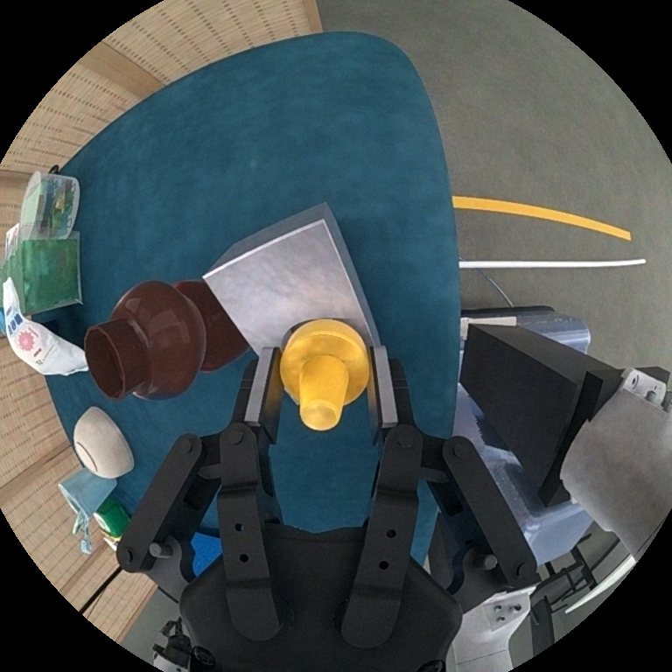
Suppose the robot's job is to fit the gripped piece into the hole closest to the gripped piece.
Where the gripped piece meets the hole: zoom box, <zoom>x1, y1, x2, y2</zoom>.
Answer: <zoom>250, 230, 490, 470</zoom>
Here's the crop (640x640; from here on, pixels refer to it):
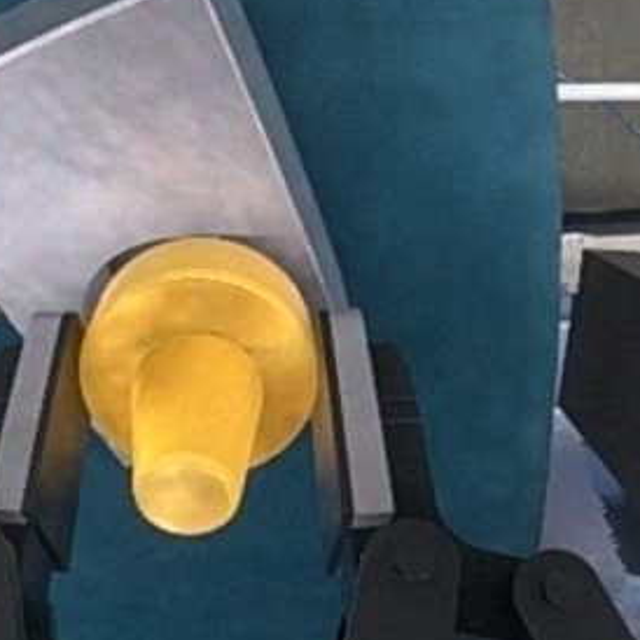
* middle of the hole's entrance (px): (183, 322)
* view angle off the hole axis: 41°
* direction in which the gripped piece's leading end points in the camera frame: [0.01, -0.39, 0.92]
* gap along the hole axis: 8 mm
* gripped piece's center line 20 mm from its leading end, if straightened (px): (200, 420)
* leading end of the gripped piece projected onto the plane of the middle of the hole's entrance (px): (203, 308)
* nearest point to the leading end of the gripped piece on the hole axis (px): (181, 351)

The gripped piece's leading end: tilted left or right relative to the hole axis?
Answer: right

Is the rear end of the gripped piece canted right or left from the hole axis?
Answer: left

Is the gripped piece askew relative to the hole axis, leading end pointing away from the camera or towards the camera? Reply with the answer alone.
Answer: away

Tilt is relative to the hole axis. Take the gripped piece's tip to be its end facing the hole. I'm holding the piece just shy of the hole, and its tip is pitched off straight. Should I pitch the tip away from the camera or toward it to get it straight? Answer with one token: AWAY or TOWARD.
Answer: TOWARD

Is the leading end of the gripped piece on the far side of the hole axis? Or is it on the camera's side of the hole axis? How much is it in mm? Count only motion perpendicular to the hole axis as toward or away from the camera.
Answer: 4 mm to the camera's side

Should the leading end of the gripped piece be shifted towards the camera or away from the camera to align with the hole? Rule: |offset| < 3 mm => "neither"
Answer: away
